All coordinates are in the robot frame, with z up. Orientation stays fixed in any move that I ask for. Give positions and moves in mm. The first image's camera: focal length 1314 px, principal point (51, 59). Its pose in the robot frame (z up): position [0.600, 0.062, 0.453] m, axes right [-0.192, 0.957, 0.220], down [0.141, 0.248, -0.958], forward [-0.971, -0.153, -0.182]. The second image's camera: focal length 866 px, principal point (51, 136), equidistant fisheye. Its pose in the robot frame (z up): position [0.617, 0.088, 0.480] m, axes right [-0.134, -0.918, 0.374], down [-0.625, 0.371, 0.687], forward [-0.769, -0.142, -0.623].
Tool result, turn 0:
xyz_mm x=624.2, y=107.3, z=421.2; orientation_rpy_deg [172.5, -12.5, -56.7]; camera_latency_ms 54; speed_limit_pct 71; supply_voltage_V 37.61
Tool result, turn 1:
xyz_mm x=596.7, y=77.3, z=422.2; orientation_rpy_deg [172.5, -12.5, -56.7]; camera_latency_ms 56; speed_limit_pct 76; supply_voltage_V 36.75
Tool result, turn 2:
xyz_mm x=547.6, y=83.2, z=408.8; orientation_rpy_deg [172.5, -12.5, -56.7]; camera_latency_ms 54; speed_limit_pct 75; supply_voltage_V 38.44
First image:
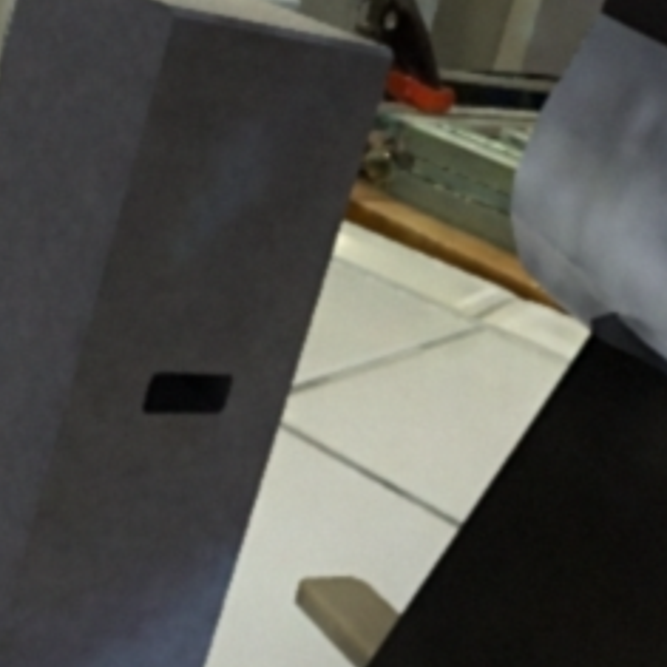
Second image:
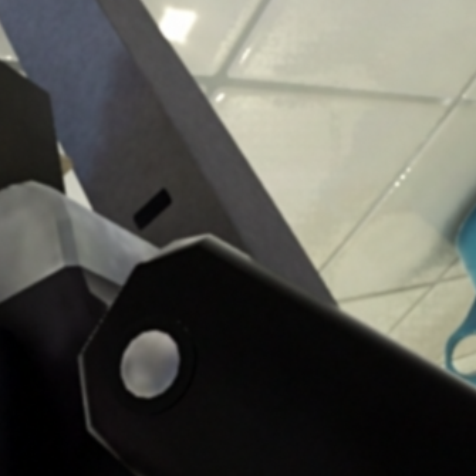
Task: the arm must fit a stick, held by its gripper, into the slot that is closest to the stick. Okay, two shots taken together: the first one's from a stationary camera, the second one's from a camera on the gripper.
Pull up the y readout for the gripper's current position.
83.2 mm

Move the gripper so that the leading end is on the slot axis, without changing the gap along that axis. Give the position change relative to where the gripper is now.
x=1.6, y=-1.9, z=5.3

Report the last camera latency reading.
54 ms

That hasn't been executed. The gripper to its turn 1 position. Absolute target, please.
x=596.7, y=77.3, z=422.2
